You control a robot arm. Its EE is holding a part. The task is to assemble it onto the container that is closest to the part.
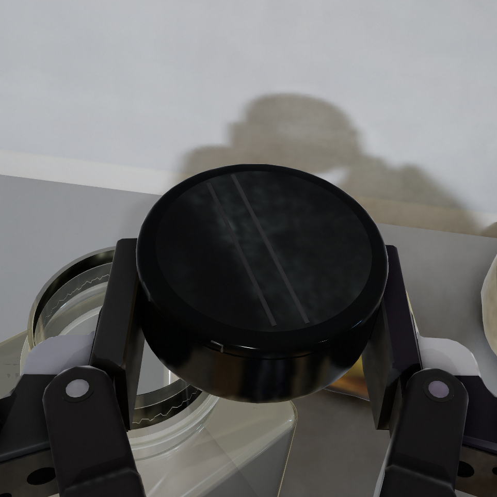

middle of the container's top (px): (128, 315)
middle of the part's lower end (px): (257, 299)
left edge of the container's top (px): (27, 315)
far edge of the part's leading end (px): (253, 216)
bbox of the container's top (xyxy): [27, 244, 223, 402]
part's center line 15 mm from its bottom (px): (263, 256)
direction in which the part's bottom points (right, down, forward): [-0.15, 0.75, 0.64]
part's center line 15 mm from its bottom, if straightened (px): (263, 257)
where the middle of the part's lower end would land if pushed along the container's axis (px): (250, 350)

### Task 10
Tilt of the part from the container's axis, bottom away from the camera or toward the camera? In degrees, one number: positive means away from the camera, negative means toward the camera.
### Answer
-1

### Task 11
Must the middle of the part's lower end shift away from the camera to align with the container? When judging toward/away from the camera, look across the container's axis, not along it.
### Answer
yes
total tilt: 2°
